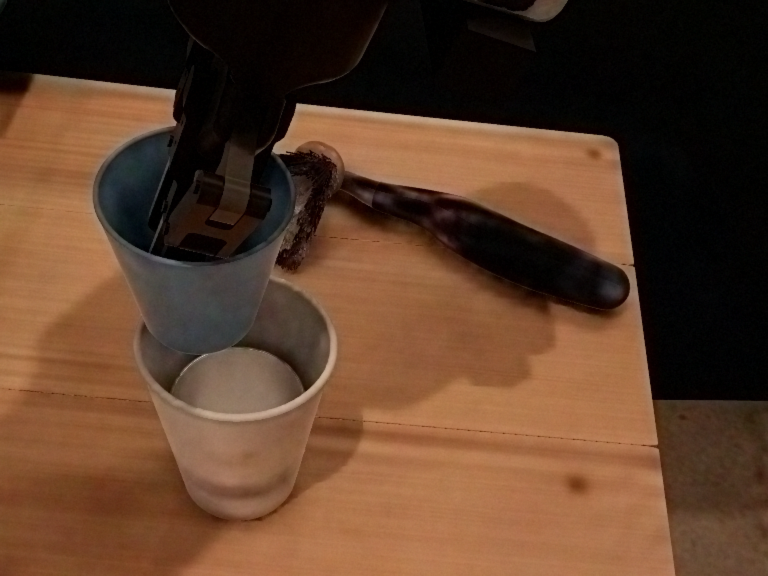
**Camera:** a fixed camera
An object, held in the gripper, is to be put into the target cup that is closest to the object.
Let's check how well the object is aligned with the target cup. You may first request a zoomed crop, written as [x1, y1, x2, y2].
[40, 156, 460, 576]
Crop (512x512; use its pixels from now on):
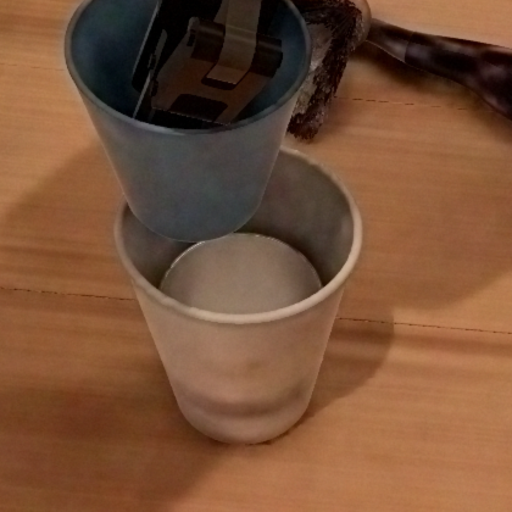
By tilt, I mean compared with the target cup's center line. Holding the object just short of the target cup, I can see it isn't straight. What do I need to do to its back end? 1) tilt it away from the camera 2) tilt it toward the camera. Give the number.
1
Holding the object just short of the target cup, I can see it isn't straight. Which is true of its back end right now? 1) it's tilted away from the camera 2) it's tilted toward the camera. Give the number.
2
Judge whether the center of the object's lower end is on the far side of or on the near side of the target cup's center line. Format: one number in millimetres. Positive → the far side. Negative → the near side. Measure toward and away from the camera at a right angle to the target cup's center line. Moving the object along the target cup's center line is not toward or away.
12.0
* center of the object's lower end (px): (195, 191)
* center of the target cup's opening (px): (239, 224)
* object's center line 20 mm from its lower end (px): (194, 157)
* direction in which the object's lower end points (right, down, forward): [-0.10, 0.65, 0.75]
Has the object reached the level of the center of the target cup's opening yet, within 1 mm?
no
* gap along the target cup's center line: 6.5 mm
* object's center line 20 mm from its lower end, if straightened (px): (193, 155)
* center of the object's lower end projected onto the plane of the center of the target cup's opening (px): (195, 202)
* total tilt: 3 degrees
